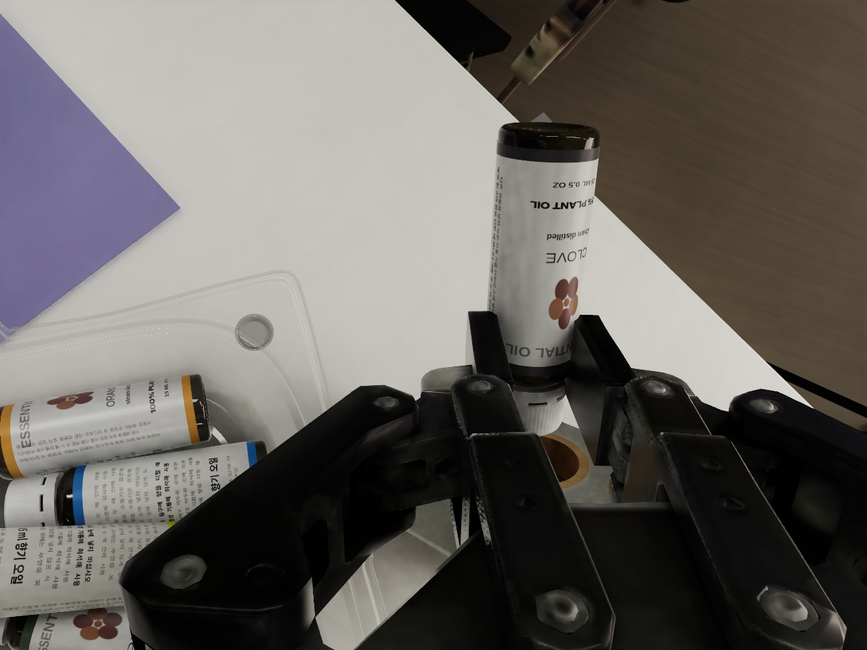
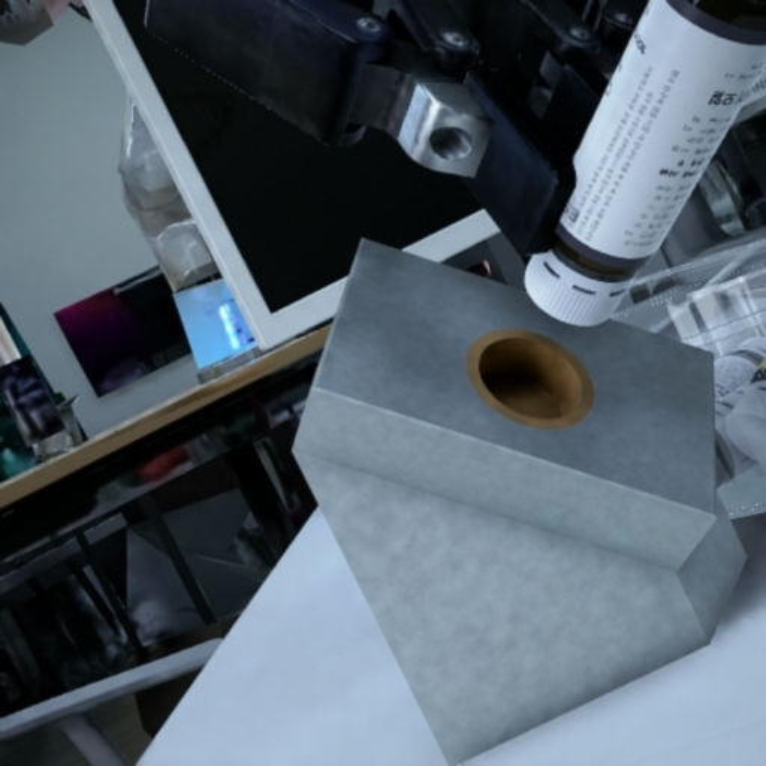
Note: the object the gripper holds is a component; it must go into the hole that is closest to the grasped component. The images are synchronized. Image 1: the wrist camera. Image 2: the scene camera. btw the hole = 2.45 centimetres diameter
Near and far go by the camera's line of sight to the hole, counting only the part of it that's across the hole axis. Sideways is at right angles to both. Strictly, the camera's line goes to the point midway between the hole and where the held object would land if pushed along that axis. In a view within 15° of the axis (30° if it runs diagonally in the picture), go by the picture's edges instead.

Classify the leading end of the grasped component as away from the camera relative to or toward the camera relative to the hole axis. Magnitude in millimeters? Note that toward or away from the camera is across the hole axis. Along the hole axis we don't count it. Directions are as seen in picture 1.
toward, 8.3 mm

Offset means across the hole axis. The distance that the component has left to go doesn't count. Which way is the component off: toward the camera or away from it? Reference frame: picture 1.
Toward the camera, 8.3 mm.
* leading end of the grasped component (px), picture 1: [523, 417]
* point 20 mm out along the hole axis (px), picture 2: [561, 314]

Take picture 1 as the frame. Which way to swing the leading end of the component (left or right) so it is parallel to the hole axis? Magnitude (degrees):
left, 1°
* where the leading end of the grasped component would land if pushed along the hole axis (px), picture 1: [517, 471]
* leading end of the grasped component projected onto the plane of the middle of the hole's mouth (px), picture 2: [540, 350]
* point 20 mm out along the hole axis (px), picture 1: [545, 400]
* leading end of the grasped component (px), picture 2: [568, 293]
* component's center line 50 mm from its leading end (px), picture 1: [538, 244]
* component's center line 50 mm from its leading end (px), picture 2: [666, 105]
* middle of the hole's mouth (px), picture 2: [530, 377]
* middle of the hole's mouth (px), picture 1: [538, 458]
